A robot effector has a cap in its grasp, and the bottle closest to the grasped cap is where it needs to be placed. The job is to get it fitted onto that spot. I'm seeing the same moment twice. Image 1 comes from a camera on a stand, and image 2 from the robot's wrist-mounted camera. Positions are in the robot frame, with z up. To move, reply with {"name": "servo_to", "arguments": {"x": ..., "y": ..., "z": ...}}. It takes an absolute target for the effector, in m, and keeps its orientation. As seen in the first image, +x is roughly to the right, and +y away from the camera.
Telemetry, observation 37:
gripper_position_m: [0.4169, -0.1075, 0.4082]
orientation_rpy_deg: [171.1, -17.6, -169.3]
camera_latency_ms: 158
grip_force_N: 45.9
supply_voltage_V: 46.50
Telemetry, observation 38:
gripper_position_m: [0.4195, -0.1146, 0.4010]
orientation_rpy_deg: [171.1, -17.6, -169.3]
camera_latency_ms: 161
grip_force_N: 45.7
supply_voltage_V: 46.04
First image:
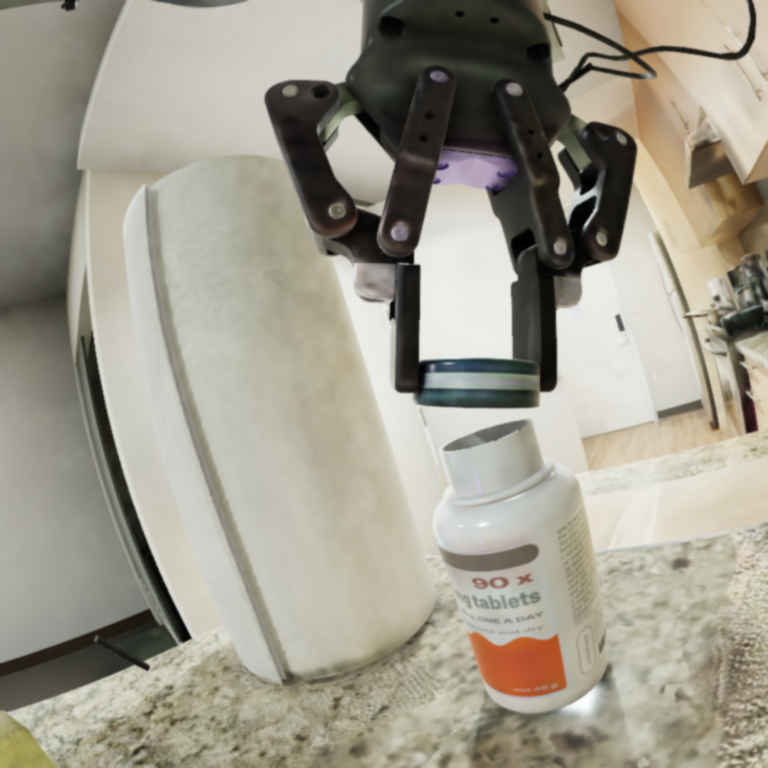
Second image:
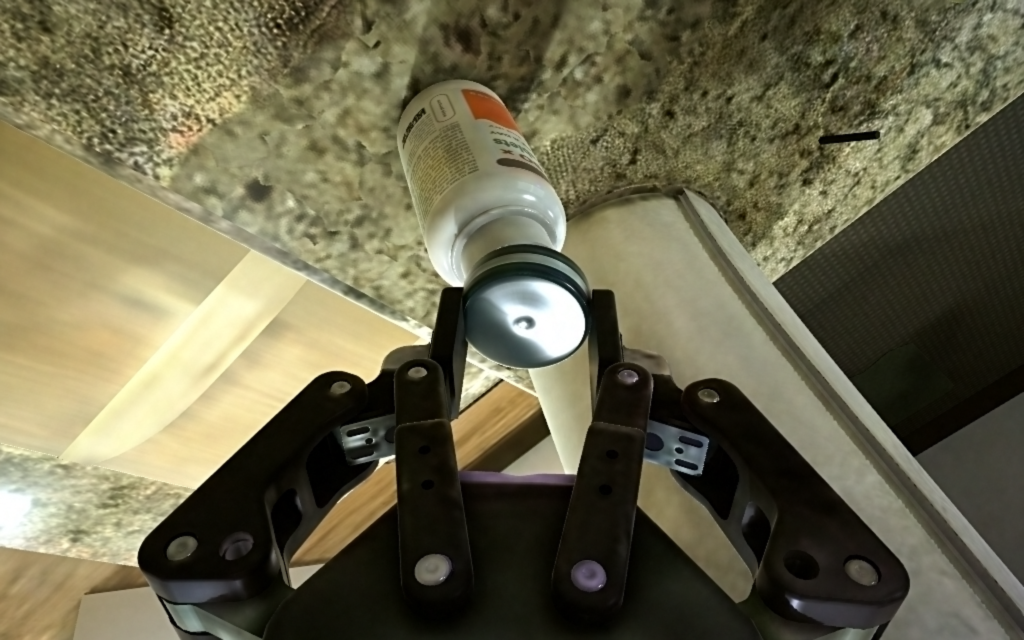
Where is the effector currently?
[0.4195, -0.1146, 0.4010]
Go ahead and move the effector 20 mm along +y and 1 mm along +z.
{"name": "servo_to", "arguments": {"x": 0.4195, "y": -0.0946, "z": 0.4020}}
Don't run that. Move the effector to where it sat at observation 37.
{"name": "servo_to", "arguments": {"x": 0.4169, "y": -0.1075, "z": 0.4082}}
